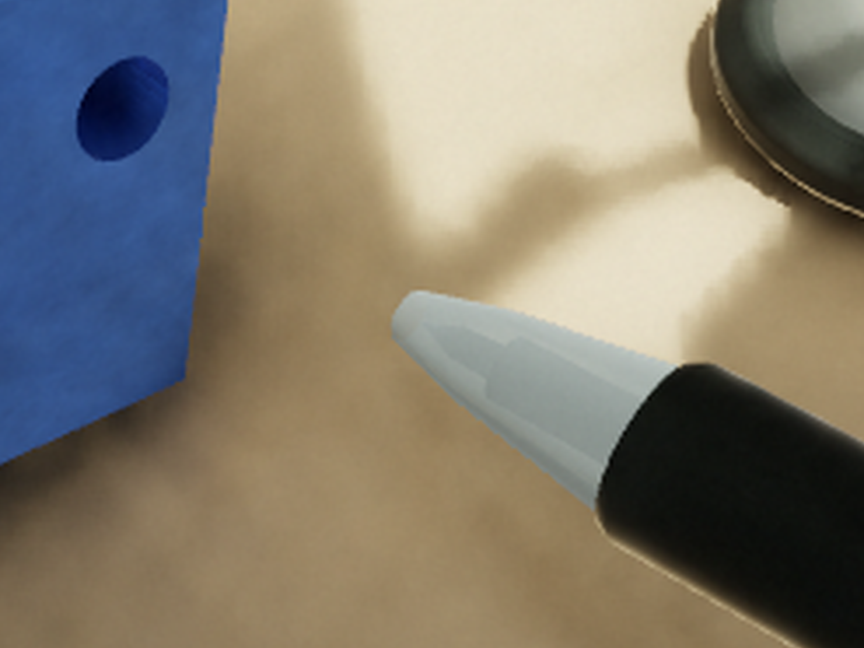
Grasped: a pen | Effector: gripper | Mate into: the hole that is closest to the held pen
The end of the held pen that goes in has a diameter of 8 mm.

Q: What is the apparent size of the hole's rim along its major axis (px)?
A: 115 px
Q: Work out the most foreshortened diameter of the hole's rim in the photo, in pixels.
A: 80 px
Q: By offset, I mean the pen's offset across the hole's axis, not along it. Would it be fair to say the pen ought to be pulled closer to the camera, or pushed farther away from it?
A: pulled
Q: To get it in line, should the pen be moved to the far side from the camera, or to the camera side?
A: To the camera side, 1 mm.
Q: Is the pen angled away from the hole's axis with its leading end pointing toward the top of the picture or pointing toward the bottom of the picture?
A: Down
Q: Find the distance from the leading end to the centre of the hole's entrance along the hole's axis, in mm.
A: 29 mm
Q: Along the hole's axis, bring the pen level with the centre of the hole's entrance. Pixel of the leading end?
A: (138, 113)
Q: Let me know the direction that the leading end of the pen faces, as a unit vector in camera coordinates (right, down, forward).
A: [-0.69, -0.43, 0.58]
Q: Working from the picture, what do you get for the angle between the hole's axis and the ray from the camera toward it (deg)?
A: 46°
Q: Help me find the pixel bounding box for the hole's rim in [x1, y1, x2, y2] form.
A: [76, 56, 169, 161]
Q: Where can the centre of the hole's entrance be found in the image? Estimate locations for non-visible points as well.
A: (123, 110)
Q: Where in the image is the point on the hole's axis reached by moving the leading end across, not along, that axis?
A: (395, 315)
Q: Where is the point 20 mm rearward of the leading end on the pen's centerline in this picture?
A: (697, 472)
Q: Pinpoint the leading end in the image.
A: (408, 316)
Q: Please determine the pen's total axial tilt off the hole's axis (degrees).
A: 7°
